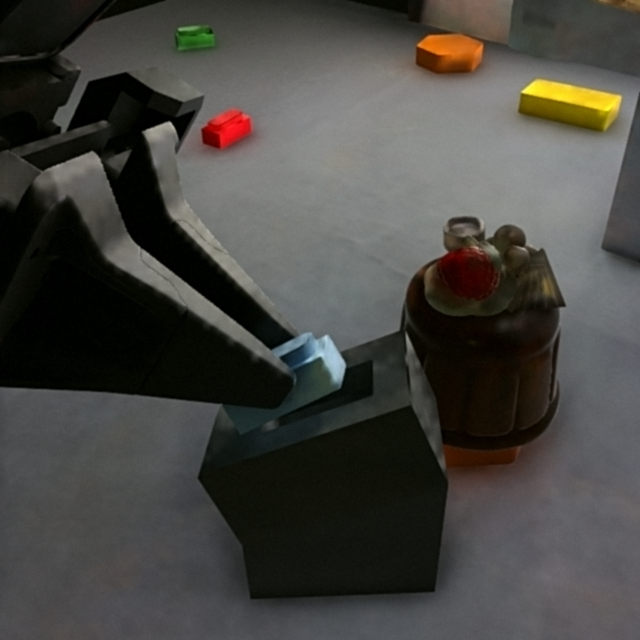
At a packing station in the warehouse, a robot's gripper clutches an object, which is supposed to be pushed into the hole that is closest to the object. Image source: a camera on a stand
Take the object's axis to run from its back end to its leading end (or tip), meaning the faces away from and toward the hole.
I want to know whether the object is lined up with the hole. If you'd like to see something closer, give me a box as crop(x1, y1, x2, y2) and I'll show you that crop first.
crop(170, 260, 430, 520)
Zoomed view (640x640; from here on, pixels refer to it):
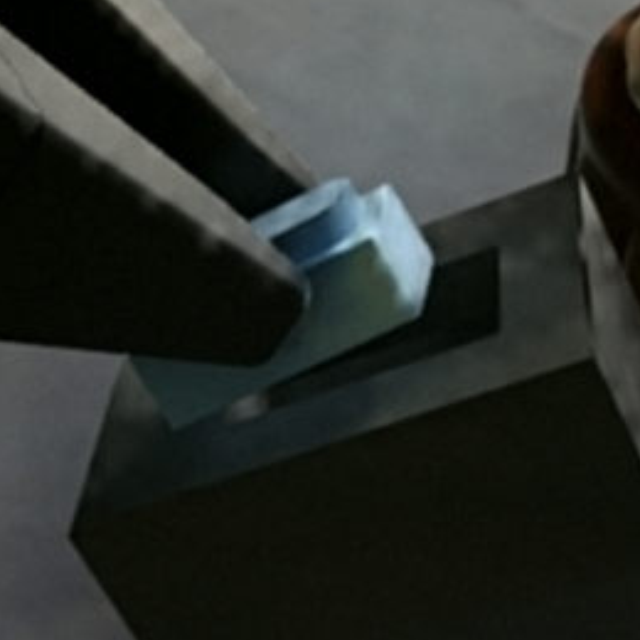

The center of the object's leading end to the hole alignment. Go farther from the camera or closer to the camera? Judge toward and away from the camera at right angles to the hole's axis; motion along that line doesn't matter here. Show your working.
Leading end at [305, 342], hole at [363, 333]
Gap along the axis ≈ 4.9 mm
Pushed straight in, it lands at [323, 375]
Its miss has a component of 17.5 px closer to the camera
Scale that way ≈ 4.39 px/mm
Offset = 17.5 / 4.39 = 4.0 mm
So: Farther

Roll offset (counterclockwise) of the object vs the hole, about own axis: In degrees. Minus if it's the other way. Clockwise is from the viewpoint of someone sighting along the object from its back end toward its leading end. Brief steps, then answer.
Across its leading end, its midline runs from [187, 398] to [428, 284]
Matched to the hole, that would run from [187, 398] to [428, 284]
So it's rolled about 0°
So: 0

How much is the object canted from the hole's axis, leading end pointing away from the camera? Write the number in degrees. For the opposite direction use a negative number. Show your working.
Leading end at [305, 342]
10 mm back along its center line: [259, 269]
If it were straight, that would be at [266, 272]
The difference has a component of 7.5 px farther from the camera
At about 4.04 px/mm, that's 7.5 / 4.04 = 1.9 mm
Its back end leans asin(1.9 / 10) = 11° that way, so its leading end points closer to the camera
So: -11

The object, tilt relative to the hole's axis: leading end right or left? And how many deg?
Right, 3°

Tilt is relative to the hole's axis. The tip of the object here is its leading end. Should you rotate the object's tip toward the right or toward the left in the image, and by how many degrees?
Toward the left, 3°

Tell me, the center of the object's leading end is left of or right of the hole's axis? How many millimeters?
Left, 6.2 mm

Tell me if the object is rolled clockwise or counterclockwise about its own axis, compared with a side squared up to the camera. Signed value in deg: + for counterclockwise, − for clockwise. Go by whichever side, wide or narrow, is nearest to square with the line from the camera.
-22

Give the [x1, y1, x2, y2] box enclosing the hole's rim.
[222, 244, 500, 426]

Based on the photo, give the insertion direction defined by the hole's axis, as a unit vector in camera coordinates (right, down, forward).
[0.41, 0.81, 0.41]

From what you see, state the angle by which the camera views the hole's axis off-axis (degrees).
60°

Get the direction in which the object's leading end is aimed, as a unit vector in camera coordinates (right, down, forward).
[0.50, 0.83, 0.24]
